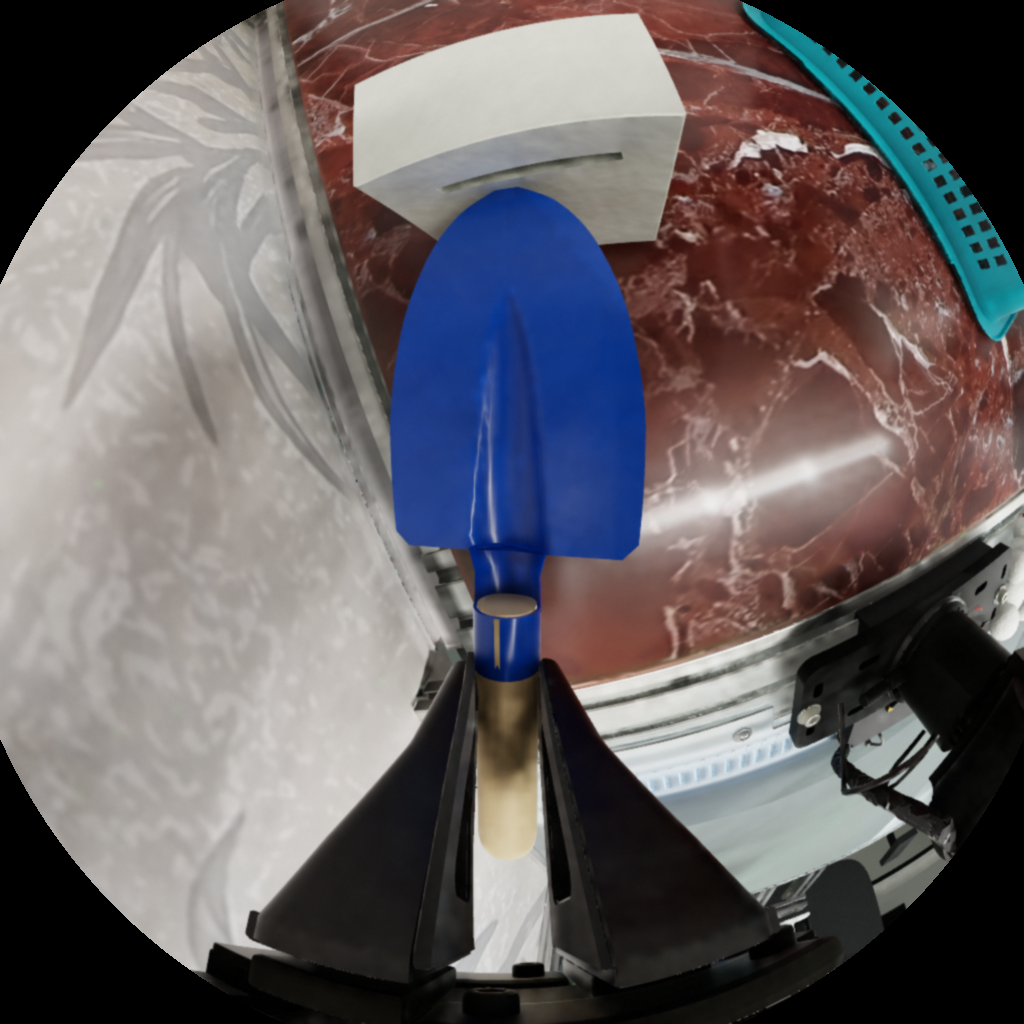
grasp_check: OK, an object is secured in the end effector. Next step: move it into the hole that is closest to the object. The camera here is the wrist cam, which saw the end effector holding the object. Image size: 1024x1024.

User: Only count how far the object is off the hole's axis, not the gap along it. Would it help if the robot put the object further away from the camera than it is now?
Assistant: No
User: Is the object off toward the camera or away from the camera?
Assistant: away from the camera
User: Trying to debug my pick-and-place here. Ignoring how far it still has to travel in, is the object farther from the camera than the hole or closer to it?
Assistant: Farther
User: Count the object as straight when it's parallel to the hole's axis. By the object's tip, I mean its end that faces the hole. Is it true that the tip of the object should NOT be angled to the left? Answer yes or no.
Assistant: no
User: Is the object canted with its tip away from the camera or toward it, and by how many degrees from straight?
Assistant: Tip away from the camera, 7°
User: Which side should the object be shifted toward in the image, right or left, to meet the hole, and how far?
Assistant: Right, 6.2 mm
